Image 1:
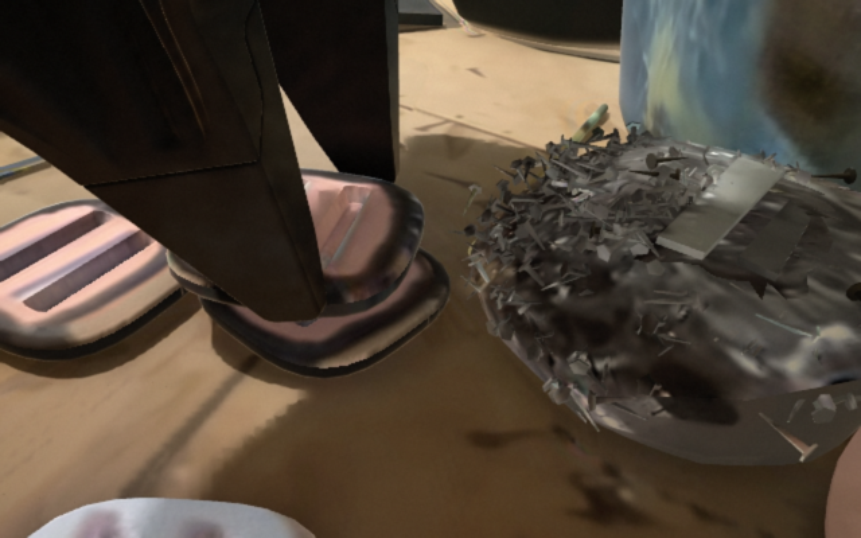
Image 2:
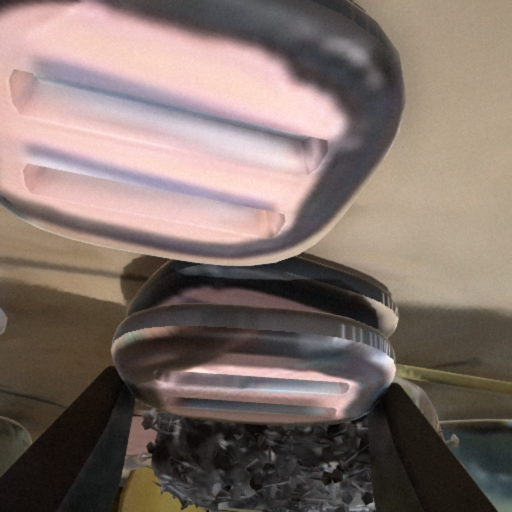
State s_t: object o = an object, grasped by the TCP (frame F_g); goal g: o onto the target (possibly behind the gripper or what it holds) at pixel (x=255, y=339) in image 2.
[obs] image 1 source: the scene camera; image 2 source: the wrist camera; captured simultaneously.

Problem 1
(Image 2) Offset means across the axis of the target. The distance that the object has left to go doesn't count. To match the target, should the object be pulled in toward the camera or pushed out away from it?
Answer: Pushed out

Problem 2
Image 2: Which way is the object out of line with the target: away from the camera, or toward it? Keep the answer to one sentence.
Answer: It is out of line toward the camera.

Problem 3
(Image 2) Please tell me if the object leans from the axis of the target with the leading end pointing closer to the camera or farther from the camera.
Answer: Farther
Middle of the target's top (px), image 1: (326, 270)
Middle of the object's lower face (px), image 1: (304, 247)
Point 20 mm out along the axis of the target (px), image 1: (323, 184)
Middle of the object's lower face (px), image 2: (253, 356)
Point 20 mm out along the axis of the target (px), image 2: (248, 451)
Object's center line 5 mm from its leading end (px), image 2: (251, 384)
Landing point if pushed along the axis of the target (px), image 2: (255, 330)
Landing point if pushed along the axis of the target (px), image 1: (305, 267)

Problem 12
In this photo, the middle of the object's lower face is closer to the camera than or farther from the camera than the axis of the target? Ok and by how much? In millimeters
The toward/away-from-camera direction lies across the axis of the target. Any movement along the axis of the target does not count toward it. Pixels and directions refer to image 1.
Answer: Farther, 1.6 mm
